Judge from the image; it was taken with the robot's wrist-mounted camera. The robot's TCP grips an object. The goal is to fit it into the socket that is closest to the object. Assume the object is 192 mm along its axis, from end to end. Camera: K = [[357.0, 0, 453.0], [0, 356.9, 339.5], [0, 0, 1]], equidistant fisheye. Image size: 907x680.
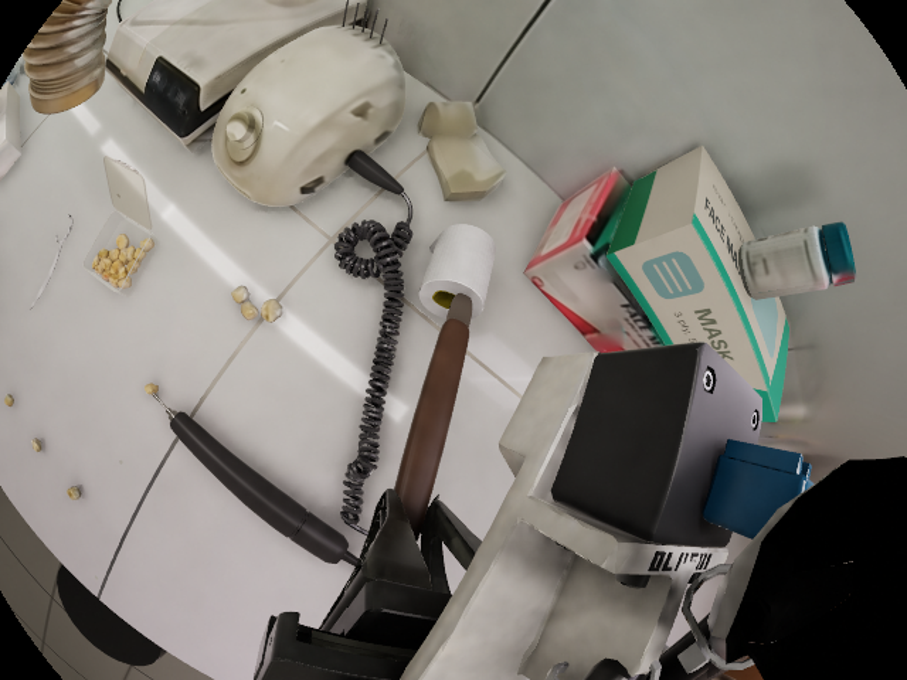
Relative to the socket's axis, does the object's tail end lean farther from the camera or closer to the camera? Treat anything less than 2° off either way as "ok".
ok

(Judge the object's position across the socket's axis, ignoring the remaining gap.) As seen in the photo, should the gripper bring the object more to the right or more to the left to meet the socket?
It should bring it more to the left.

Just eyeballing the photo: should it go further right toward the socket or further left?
It should go further left.

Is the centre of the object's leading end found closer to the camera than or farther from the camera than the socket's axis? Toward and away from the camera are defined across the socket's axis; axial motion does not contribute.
closer

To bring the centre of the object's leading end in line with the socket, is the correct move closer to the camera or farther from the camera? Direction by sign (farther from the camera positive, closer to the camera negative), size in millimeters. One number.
12.7

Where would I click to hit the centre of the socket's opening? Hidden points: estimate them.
(450, 301)

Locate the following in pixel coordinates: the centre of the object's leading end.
(465, 295)

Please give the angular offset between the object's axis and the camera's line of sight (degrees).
51°

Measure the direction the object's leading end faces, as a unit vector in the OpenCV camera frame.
[0.22, -0.82, 0.52]

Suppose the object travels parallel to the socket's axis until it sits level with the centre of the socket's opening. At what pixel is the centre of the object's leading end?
(465, 293)
